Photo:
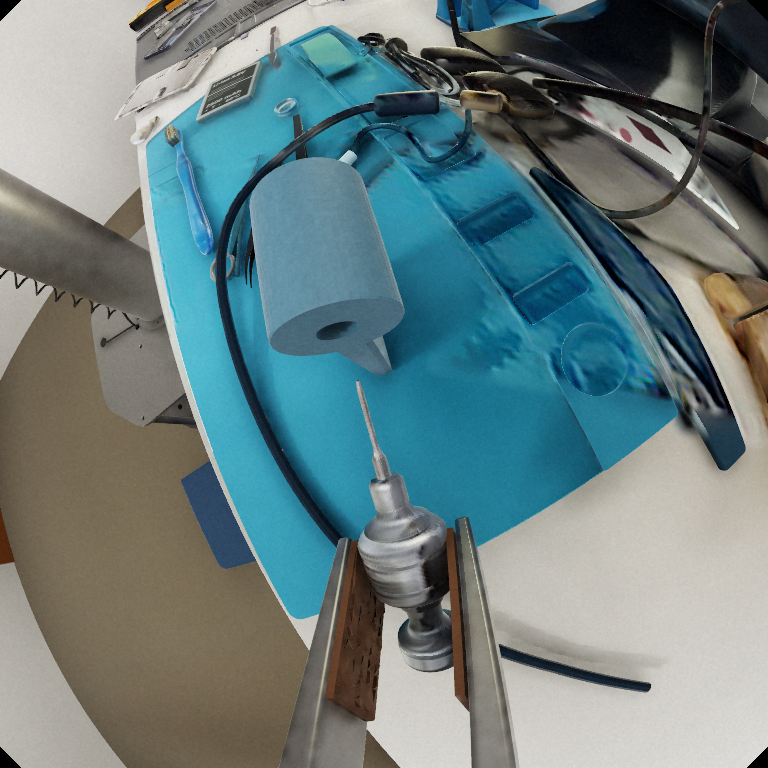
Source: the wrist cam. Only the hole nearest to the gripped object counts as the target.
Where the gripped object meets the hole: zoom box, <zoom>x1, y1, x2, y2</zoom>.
<zoom>190, 260, 470, 540</zoom>
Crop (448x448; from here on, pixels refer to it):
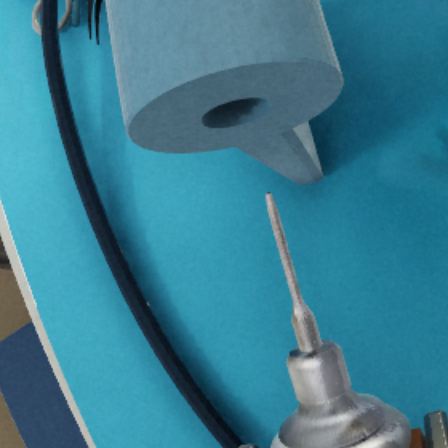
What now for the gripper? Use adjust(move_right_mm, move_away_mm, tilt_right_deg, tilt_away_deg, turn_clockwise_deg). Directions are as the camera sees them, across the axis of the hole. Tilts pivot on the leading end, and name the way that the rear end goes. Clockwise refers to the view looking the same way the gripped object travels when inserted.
adjust(-1.9, 3.7, -1, -14, 0)
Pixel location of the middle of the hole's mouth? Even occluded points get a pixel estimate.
(236, 113)
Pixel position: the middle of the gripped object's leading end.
(267, 192)
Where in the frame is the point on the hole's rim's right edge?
(272, 104)
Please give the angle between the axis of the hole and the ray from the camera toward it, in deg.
69.8
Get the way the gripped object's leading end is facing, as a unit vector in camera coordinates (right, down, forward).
[-0.26, -0.96, -0.06]
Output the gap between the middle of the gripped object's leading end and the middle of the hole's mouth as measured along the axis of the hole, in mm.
15
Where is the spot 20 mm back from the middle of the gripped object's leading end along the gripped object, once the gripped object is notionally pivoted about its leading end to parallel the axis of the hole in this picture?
(300, 316)
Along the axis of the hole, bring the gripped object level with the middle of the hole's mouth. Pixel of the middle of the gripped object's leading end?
(245, 103)
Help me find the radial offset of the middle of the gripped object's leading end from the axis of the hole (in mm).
4
